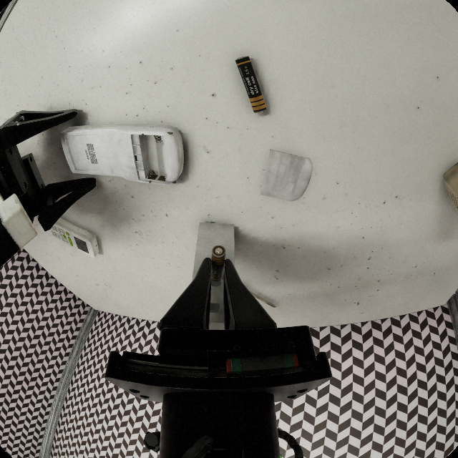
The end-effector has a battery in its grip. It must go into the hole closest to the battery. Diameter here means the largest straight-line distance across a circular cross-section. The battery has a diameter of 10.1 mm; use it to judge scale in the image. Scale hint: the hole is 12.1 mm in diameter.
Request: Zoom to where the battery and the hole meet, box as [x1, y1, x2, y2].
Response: [160, 230, 260, 330]
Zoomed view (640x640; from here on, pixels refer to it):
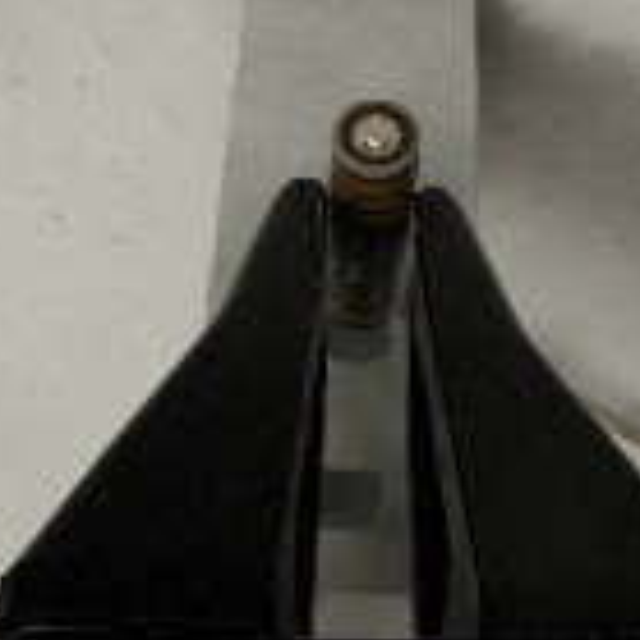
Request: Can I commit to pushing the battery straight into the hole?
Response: Not yet. Tilt the battery's tail end 5° farther from the camera, pivoting on its leading end. Move the battery 0.9 mm left and 2.7 mm closer to the camera. Then slide it straight in.
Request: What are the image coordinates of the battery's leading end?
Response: (362, 301)
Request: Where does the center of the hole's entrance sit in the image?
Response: (354, 325)
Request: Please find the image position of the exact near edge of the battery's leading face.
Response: (360, 334)
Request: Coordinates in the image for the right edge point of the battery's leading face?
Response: (399, 303)
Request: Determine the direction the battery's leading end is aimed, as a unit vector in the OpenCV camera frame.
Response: [-0.09, 0.62, 0.78]
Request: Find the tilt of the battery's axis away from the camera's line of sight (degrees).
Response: 26°
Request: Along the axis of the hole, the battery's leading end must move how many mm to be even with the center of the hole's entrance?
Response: 2.0 mm
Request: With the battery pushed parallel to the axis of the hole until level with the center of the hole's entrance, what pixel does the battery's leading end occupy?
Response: (362, 308)
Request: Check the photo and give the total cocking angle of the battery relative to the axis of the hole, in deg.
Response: 5°
